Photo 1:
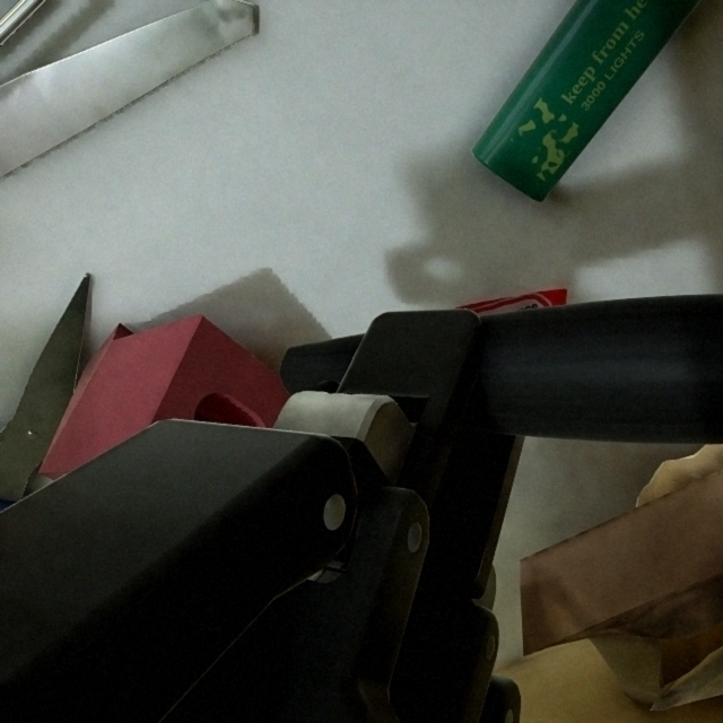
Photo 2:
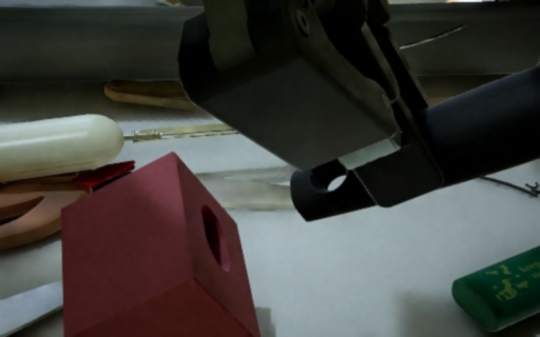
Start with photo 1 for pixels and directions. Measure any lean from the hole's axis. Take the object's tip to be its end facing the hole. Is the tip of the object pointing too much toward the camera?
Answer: Yes
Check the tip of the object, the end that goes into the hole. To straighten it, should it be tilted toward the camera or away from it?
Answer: Away from it
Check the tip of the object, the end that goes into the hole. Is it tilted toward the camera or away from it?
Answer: Toward the camera
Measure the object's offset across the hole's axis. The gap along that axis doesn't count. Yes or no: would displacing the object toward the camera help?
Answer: No
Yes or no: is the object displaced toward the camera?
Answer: Yes
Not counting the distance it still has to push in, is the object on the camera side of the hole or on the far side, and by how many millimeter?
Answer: On the camera side, 1 mm.
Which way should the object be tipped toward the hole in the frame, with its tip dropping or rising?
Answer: dropping
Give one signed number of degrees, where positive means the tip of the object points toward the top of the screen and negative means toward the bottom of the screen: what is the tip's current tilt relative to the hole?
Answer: 6.4
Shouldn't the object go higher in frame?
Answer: No
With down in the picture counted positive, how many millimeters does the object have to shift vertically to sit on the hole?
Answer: 10 mm
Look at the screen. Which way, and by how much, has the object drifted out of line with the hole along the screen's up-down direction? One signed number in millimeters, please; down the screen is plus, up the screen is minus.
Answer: -10 mm
